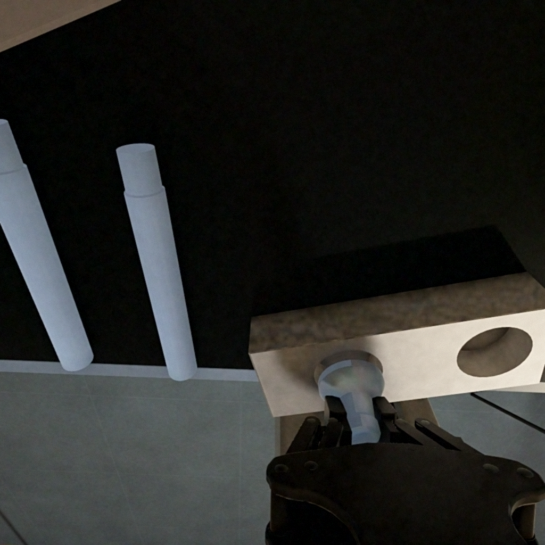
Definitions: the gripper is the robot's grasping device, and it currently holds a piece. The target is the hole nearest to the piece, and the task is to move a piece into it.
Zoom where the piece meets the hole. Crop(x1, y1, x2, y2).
crop(270, 330, 430, 490)
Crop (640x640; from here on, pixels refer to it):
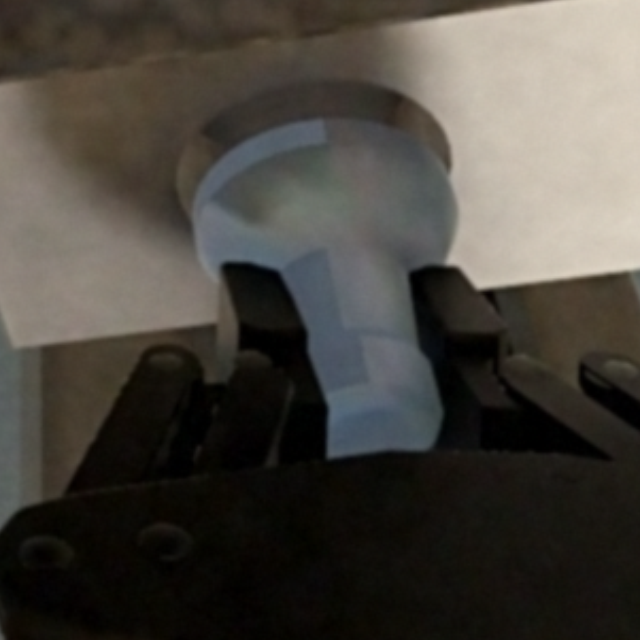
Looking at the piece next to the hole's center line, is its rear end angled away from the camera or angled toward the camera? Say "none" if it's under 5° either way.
none
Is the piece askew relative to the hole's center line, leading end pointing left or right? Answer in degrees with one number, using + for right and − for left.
-0.2
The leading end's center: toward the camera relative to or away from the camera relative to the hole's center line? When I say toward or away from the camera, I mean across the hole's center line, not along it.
Away
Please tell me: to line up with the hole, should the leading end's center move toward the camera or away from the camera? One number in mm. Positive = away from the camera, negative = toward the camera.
-4
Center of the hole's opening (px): [313, 175]
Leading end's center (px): [321, 208]
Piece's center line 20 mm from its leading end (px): [349, 337]
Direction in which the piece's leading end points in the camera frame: [0.01, -0.55, 0.83]
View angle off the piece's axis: 51.5°
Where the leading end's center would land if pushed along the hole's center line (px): [318, 192]
